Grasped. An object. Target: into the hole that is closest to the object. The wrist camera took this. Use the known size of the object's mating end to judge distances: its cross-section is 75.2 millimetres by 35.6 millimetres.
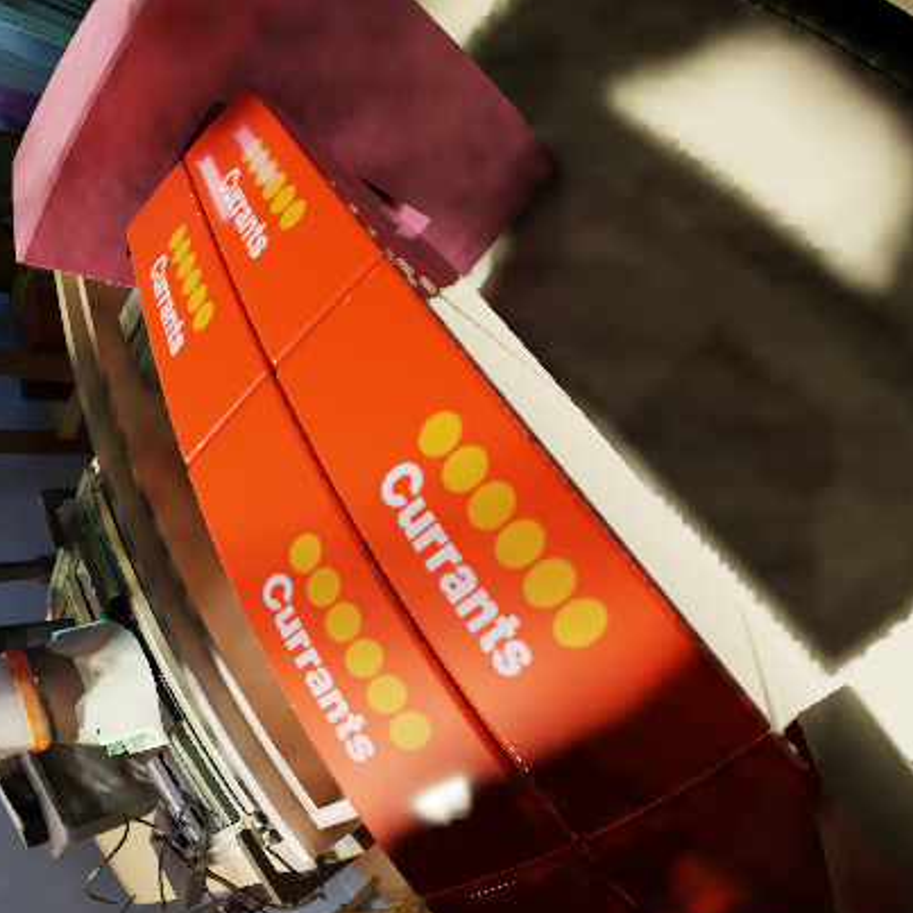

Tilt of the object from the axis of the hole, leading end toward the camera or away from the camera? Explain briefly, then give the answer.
If it were straight, the object would be seen about 45° from end-on
It's seen about 41° from end-on
Its back end leans 45 - 41 = 4° toward the camera, so its leading end points away from the camera
Final answer: away
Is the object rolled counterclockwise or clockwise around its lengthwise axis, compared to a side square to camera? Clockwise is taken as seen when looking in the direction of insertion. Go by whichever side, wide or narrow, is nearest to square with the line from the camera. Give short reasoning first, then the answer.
Across its leading end, its midline runs from (259, 300) to (367, 186)
Square to the camera, that would run from (245, 289) to (377, 200)
So it's rolled about 17° counterclockwise
Final answer: counterclockwise
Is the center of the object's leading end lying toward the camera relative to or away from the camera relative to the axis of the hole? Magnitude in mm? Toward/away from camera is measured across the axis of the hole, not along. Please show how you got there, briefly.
Leading end at (311, 243), hole at (299, 230)
Gap along the axis ≈ 11.3 mm
Pushed straight in, it lands at (290, 217)
Its miss has a component of 16.0 px toward the camera
Scale that way ≈ 3.04 px/mm
Offset = 16.0 / 3.04 = 5.3 mm
Final answer: toward, 5.3 mm
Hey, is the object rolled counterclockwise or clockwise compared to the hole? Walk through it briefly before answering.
Across its leading end, its midline runs from (259, 300) to (367, 186)
Matched to the hole, that would run from (268, 303) to (359, 180)
So it's rolled about 9° clockwise
Final answer: clockwise
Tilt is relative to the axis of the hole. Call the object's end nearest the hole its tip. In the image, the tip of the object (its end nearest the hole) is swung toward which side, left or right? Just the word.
right
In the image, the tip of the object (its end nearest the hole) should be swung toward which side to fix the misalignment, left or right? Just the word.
left
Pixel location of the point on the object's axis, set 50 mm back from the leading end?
(424, 411)
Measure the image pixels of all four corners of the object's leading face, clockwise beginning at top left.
(248, 80), (446, 259), (355, 348), (124, 229)
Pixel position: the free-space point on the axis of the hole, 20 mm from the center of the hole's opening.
(338, 279)
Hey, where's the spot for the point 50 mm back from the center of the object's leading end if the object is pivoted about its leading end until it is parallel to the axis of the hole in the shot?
(445, 406)
